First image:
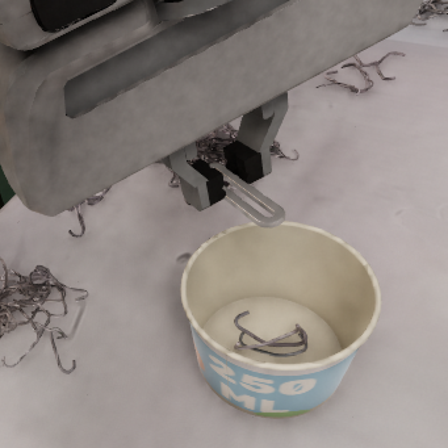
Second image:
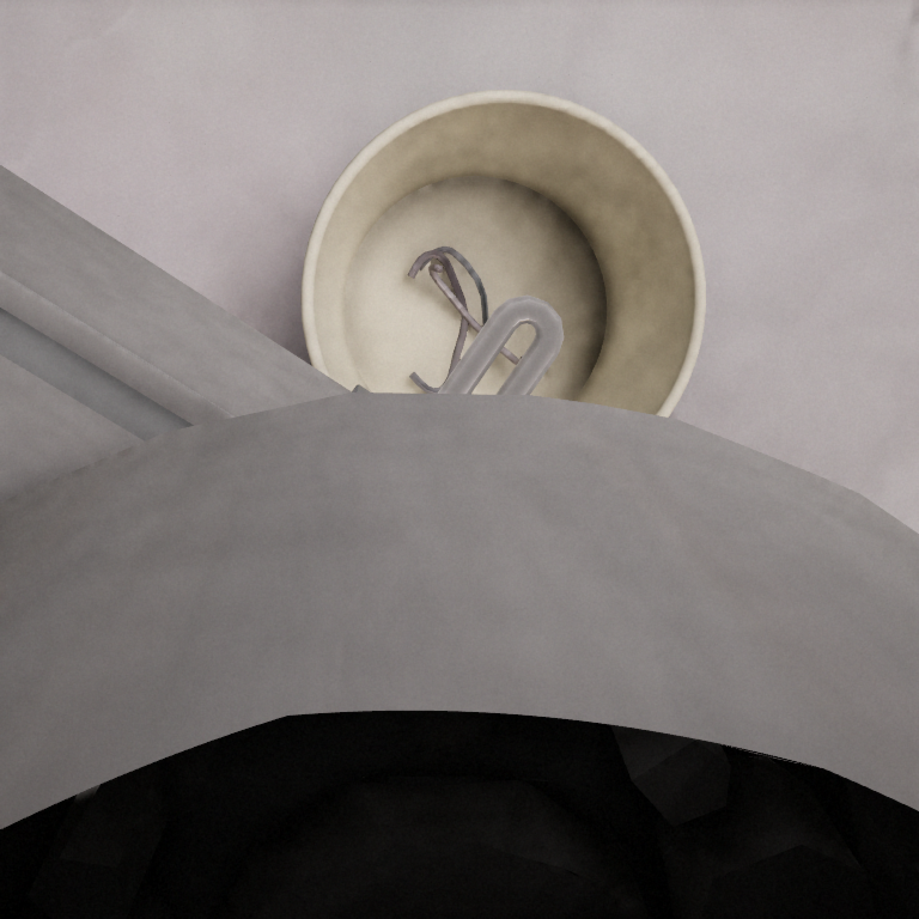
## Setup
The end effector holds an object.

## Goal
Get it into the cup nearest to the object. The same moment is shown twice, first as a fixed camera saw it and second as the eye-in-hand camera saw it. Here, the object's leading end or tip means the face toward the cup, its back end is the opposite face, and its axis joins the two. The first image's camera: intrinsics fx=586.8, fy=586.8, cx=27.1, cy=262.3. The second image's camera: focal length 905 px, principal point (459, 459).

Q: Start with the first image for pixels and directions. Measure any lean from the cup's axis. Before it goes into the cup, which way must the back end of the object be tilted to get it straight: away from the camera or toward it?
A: The back end must be tilted 4° toward the camera.

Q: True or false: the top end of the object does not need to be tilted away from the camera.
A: True

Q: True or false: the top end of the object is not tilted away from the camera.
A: False

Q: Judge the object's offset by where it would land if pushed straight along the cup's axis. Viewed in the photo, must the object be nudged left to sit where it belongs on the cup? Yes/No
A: No

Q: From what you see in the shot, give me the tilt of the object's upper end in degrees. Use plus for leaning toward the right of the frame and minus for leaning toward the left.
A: -7°

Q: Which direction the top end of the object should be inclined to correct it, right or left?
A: It should be inclined to the right.

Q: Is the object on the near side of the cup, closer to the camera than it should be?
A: No

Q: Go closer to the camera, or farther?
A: Closer.

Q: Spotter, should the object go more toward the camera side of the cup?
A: Yes
